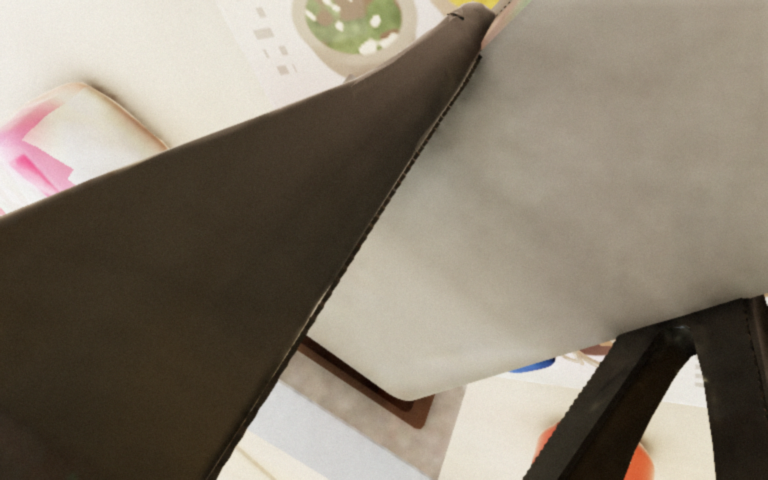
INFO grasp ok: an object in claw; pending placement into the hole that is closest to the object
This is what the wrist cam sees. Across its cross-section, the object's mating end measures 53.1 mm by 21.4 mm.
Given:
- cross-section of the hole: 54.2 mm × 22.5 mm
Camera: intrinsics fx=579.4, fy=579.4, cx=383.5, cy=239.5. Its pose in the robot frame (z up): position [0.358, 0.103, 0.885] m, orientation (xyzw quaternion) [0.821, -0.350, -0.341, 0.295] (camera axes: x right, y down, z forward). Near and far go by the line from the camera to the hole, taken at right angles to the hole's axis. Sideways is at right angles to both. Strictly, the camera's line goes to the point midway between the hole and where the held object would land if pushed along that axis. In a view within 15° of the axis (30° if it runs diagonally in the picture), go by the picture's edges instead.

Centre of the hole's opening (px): (347,327)
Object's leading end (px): (341,318)
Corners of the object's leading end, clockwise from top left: (285,234), (425,339), (397,402), (244,293)
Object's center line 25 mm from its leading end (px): (388,287)
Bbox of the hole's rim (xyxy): [243, 239, 434, 415]
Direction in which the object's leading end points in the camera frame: [-0.50, 0.39, 0.77]
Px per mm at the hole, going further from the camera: 3.1
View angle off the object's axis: 31°
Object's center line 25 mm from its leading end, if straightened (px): (391,288)
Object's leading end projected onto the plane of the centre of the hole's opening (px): (335,321)
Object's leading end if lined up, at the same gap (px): (353,324)

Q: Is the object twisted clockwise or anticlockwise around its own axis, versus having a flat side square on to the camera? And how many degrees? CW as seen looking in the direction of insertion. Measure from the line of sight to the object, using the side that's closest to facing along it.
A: 25° anticlockwise

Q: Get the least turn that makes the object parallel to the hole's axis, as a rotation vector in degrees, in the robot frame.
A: [0, 0, -2]

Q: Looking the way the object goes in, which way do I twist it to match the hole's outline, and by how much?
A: Counterclockwise, 2°

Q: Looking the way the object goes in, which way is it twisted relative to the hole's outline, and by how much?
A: Clockwise, 2°

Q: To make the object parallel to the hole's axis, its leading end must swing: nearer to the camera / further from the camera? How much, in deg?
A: 1° nearer

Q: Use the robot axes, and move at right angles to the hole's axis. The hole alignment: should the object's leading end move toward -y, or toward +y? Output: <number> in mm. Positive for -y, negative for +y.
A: 3.8

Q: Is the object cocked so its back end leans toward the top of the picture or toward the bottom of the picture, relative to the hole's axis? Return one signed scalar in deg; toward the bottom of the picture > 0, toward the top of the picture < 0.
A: -1

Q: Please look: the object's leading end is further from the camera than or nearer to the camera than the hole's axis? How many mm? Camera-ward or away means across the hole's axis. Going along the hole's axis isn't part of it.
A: 2.3 mm nearer
